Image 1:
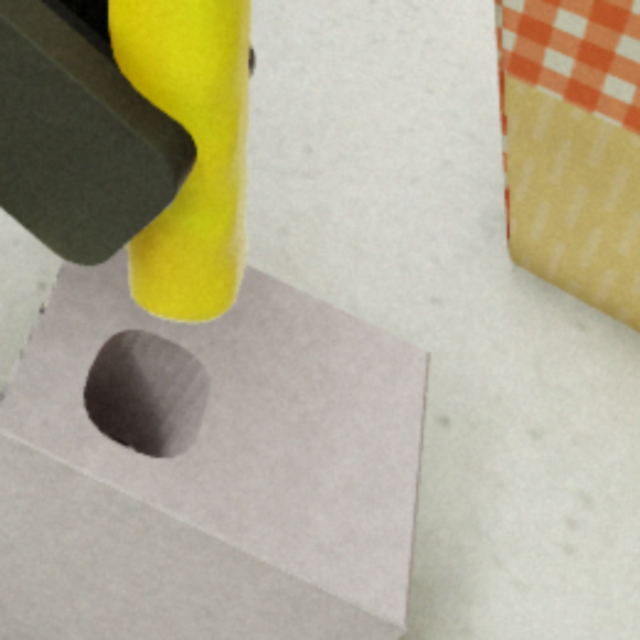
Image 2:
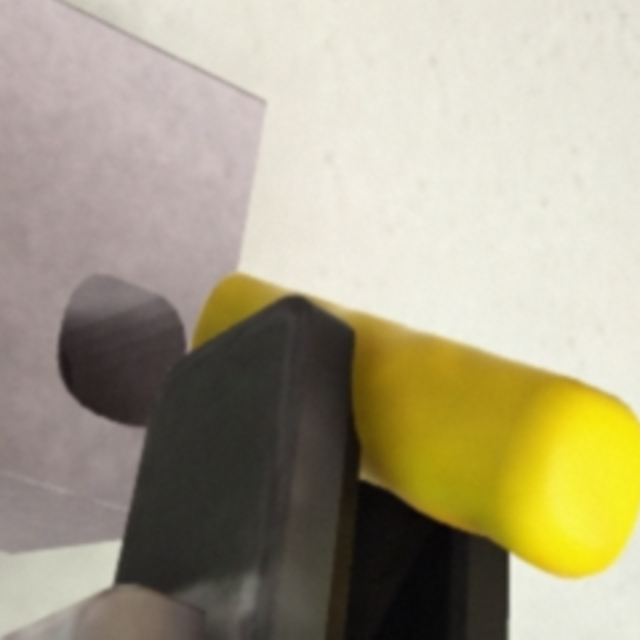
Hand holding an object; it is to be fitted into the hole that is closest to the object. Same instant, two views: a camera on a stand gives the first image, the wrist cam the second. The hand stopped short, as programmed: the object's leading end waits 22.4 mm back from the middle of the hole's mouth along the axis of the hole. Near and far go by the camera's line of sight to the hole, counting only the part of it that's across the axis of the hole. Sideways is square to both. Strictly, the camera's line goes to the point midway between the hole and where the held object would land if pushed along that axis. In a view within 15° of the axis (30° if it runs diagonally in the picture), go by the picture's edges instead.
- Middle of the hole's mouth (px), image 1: (149, 391)
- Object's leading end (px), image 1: (189, 289)
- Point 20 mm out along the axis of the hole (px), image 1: (203, 308)
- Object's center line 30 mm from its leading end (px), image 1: (182, 86)
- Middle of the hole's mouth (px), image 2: (124, 349)
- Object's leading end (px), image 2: (236, 337)
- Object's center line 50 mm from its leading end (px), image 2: (570, 478)
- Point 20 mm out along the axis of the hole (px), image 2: (225, 316)
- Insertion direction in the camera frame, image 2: [-0.60, 0.29, 0.75]
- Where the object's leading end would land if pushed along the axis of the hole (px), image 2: (121, 372)
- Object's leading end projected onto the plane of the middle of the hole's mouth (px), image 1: (130, 384)
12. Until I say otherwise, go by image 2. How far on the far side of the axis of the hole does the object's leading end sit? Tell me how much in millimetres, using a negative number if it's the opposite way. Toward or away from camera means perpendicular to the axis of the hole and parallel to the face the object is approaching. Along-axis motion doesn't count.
-1.3
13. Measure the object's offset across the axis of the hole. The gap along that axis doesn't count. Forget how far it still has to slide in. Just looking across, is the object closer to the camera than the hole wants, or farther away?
closer
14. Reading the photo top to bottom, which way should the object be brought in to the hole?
Toward the top
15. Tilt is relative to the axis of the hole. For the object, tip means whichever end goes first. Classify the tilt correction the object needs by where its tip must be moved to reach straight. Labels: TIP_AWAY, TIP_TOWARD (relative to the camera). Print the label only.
TIP_TOWARD
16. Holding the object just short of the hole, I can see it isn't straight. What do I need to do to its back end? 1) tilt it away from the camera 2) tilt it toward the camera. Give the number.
1
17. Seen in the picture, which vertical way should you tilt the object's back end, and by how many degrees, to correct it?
Up, 18°
